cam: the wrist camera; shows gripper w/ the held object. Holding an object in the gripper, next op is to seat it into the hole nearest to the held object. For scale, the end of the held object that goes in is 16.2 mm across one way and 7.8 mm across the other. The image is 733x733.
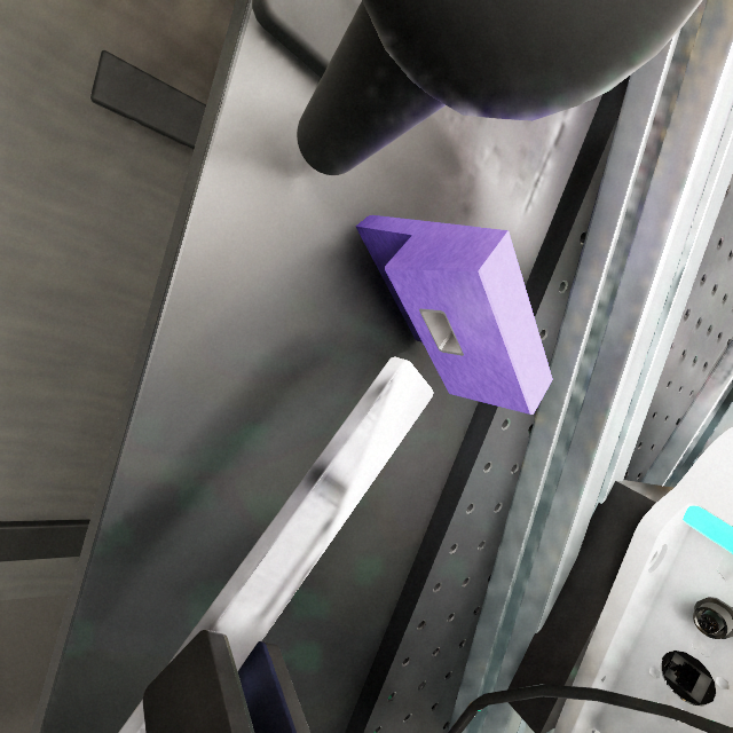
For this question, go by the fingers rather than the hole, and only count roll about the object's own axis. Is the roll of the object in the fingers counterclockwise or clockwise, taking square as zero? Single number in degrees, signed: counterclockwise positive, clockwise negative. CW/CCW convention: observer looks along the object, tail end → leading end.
9
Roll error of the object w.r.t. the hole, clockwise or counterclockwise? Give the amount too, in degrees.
8° counterclockwise
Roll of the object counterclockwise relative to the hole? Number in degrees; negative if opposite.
8
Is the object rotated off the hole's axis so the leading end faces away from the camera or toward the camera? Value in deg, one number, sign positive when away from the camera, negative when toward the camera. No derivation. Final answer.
-12
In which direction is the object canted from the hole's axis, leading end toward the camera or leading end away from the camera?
Toward
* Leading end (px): (415, 371)
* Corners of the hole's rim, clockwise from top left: (420, 311), (443, 313), (462, 353), (439, 349)
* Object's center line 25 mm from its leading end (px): (365, 440)
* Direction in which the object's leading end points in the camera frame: [0.59, -0.79, 0.19]
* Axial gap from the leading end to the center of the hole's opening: 16 mm
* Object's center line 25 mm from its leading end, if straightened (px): (367, 437)
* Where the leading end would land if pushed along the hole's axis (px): (442, 333)
